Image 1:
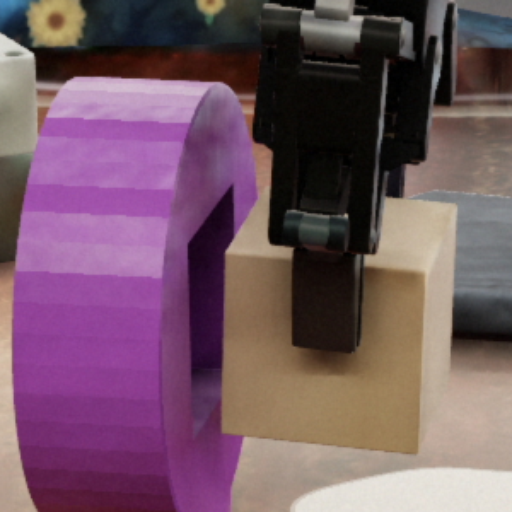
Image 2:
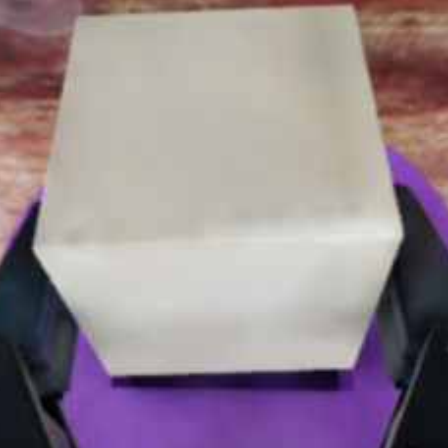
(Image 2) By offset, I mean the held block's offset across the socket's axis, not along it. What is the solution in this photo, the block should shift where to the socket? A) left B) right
B
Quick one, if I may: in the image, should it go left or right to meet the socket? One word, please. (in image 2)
right
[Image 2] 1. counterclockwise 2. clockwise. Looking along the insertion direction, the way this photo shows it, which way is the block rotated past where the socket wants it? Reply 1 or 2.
1
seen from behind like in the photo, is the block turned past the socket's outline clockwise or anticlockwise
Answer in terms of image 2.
anticlockwise
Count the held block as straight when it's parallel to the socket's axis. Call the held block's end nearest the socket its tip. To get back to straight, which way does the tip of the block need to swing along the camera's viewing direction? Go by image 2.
Away from the camera
